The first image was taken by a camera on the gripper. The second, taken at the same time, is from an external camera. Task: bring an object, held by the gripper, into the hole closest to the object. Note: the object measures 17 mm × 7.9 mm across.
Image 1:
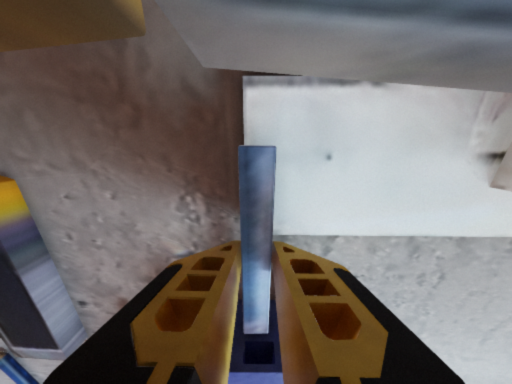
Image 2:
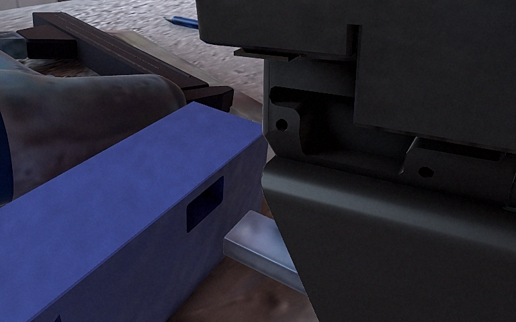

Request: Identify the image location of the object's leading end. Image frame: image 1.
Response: [255, 327]
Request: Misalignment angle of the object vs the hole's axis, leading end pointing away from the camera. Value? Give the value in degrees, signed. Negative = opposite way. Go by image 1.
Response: 0
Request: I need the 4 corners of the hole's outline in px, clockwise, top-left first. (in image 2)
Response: [186, 205], [224, 174], [222, 201], [186, 234]
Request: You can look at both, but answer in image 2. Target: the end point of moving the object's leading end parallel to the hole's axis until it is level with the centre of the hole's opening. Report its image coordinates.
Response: [209, 218]
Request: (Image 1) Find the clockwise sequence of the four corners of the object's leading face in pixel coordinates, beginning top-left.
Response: [244, 321], [267, 321], [268, 334], [243, 334]
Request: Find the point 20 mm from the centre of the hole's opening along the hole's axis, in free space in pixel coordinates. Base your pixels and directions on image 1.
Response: [259, 332]
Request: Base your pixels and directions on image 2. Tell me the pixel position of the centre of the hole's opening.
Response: [205, 203]
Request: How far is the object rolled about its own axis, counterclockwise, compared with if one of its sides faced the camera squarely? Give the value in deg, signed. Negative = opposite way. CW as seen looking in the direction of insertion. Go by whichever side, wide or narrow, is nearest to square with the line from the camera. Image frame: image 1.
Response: 1
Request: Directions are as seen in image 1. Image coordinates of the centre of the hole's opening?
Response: [259, 352]
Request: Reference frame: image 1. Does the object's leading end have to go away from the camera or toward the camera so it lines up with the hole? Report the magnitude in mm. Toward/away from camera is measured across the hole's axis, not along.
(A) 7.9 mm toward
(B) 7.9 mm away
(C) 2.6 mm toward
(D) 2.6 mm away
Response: A
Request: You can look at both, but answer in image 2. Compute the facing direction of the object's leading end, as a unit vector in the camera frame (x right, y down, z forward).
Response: [-0.86, -0.34, 0.38]
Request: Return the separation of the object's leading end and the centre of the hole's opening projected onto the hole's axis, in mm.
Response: 11.0 mm
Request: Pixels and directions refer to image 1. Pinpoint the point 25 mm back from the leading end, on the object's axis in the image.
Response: [256, 301]
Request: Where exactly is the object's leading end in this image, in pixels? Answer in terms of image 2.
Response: [236, 230]
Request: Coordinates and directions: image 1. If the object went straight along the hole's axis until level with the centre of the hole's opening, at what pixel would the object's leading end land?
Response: [255, 337]
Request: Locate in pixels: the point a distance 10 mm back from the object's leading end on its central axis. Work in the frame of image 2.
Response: [262, 243]
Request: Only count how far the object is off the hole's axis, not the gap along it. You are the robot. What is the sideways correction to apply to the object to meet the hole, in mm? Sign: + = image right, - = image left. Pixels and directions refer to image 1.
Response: +2.2 mm
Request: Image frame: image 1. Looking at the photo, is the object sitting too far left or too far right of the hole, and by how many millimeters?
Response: Too far left, 2.2 mm
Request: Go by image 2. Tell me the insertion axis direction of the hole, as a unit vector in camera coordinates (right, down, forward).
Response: [-0.87, -0.33, 0.38]
